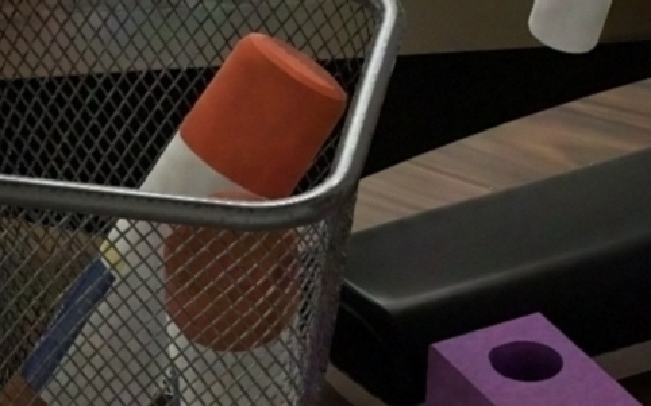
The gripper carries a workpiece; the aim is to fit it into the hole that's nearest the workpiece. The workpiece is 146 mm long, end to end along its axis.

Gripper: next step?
Swing the workpiece's top 12.6 deg left, pivoting on its lower end. Move the workpiece 2 mm left and 1 mm farther from the camera. Then guide it straight in.
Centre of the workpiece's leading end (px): [561, 35]
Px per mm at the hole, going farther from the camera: 2.7
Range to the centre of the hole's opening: 67.2 cm
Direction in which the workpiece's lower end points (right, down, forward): [-0.25, 0.79, 0.55]
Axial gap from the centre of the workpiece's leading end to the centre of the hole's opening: 76 mm
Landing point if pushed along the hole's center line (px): [534, 363]
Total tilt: 12.6 deg
